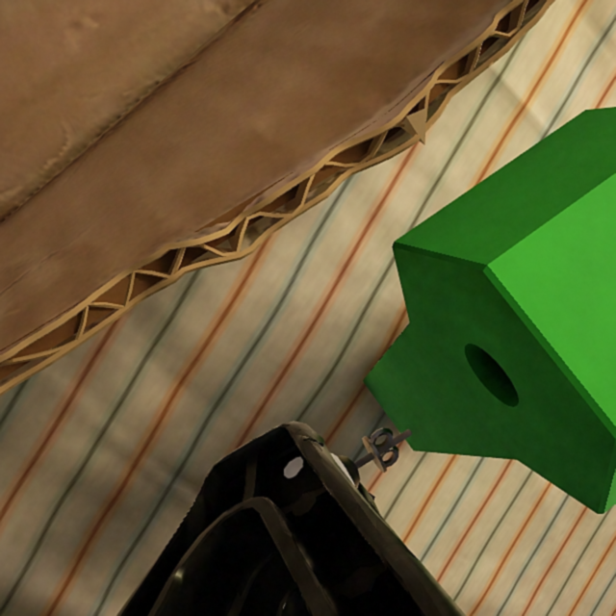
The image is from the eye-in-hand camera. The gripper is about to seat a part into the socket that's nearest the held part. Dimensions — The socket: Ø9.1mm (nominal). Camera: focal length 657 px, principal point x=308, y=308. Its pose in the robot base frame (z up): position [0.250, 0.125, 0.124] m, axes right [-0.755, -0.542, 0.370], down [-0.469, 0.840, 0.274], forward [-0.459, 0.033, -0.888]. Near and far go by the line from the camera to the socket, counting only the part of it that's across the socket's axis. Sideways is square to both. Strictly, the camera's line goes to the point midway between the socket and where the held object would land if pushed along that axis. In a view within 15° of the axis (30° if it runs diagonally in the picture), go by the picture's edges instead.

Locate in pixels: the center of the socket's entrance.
x=490, y=375
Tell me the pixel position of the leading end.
x=411, y=431
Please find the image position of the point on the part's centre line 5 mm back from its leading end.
x=376, y=453
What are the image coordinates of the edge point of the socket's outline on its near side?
x=501, y=367
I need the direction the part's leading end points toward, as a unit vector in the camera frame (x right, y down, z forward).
[0.86, -0.49, 0.17]
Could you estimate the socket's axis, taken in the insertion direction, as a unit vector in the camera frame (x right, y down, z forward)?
[0.81, -0.56, 0.17]
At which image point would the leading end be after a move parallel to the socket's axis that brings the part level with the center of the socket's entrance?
x=480, y=379
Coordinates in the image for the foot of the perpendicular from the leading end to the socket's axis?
x=418, y=429
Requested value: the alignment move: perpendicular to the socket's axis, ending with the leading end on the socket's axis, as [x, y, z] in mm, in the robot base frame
[2.0, -0.9, 3.2]
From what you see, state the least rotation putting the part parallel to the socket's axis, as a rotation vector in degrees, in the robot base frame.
[2, -1, 5]
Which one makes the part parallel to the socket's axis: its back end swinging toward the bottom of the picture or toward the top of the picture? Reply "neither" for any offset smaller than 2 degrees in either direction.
down
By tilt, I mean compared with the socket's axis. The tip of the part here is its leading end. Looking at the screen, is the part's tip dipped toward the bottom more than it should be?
Yes
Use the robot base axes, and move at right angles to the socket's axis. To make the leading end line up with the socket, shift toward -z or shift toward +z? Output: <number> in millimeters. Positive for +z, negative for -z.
3.2
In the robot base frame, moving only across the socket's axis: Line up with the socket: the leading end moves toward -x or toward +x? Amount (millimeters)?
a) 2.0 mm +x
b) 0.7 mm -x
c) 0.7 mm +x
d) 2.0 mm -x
a
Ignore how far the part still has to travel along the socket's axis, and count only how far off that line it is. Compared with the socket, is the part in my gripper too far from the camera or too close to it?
It's too far from the camera.
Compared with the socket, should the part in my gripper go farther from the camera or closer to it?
It should go closer to the camera.
